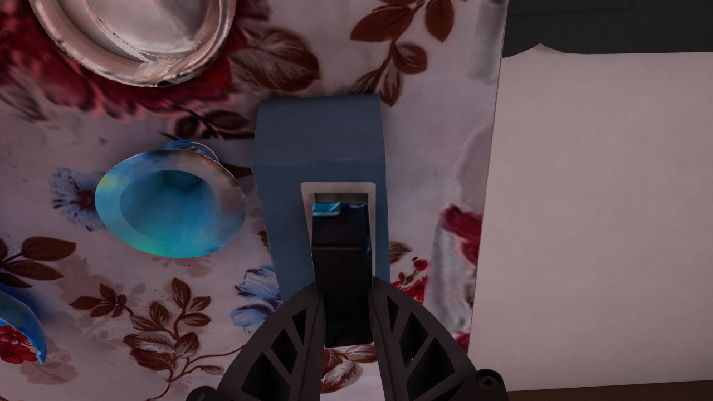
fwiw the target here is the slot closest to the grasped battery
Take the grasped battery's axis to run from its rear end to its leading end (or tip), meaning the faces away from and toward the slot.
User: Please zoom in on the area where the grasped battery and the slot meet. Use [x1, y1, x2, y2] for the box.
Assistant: [220, 150, 420, 350]
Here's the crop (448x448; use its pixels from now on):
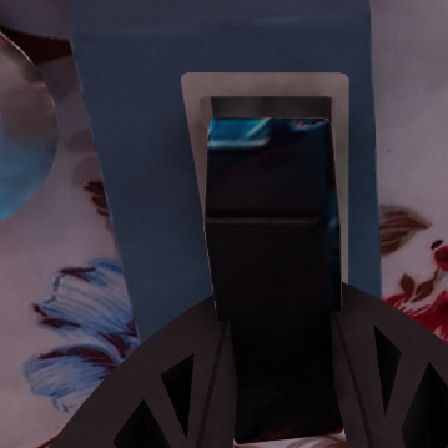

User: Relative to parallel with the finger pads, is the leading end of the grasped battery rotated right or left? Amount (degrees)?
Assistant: 0.0°

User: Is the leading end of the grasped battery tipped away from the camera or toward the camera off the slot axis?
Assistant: away

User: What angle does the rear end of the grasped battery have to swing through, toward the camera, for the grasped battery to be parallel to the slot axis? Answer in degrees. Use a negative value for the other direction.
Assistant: -8.1

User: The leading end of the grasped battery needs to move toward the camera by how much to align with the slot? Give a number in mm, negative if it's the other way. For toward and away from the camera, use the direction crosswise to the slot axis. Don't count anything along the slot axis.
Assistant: -2

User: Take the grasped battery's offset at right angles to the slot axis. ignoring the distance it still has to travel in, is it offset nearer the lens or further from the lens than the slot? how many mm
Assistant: nearer the lens, 2 mm

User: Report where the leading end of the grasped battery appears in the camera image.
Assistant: x=280, y=223

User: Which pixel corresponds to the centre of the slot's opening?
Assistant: x=278, y=196

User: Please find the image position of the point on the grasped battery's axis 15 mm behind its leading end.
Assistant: x=282, y=286

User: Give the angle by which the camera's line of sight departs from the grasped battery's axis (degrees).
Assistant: 38.6°

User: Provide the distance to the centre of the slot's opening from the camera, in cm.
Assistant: 22.8 cm

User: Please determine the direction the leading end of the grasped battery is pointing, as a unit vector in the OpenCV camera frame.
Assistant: [-0.03, -0.56, 0.83]

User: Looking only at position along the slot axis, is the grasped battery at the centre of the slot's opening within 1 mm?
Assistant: no

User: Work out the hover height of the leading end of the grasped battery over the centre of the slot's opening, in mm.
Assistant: 8 mm

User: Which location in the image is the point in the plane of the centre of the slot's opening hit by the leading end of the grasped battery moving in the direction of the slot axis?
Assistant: x=279, y=189

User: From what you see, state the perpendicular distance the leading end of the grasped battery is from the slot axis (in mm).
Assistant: 2 mm
